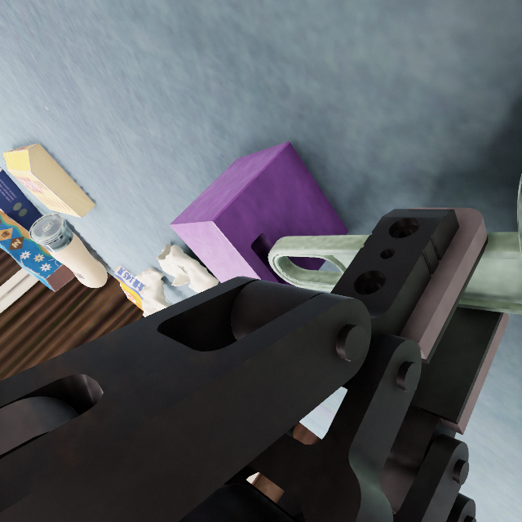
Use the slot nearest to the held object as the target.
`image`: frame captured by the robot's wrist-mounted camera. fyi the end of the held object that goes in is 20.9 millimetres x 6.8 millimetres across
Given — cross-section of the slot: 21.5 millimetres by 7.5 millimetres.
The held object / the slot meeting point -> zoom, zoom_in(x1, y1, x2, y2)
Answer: zoom_in(220, 200, 340, 320)
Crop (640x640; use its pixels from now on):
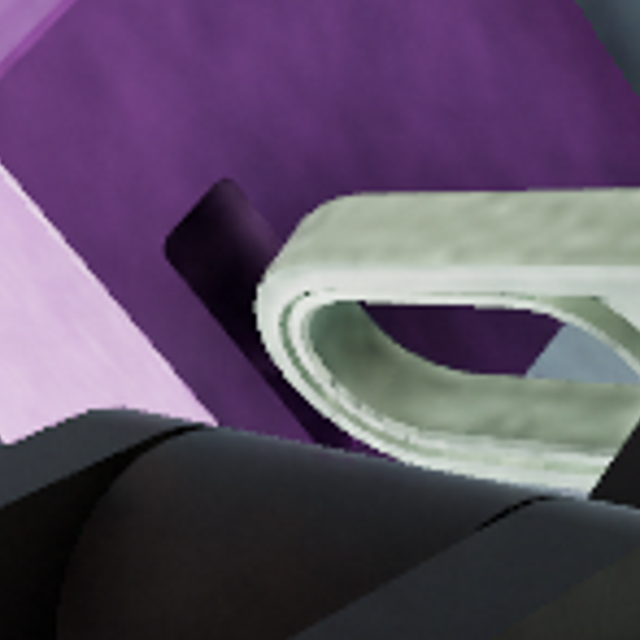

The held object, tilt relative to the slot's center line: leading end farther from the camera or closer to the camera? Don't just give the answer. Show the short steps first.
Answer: If it were straight, the held object would be seen about 35° from end-on
It's seen about 47° from end-on
Its tail end leans 47 - 35 = 12° farther from the camera, so its leading end points closer to the camera
Final answer: closer

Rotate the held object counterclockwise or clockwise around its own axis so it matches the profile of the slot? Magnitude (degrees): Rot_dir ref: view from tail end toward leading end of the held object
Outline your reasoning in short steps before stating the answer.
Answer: Across its leading end, its midline runs from (271, 368) to (320, 295)
Matched to the slot, that would run from (271, 367) to (320, 296)
So it's rolled about 1° counterclockwise
Final answer: 1° clockwise

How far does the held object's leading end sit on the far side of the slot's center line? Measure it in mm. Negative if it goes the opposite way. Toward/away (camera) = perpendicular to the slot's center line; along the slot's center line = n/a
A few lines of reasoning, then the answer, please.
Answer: Leading end at (296, 331), slot at (283, 323)
Gap along the axis ≈ 1.4 mm
Pushed straight in, it lands at (284, 330)
Its miss has a component of 1.5 px farther from the camera
Scale that way ≈ 11.99 px/mm
Offset = 1.5 / 11.99 = 0.1 mm
Final answer: 0.1

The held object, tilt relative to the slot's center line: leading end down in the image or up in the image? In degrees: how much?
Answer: 1° down

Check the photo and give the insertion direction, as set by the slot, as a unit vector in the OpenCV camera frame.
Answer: [-0.55, -0.04, 0.84]

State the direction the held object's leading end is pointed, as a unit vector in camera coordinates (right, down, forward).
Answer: [-0.71, -0.04, 0.70]

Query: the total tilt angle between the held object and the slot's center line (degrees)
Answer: 12
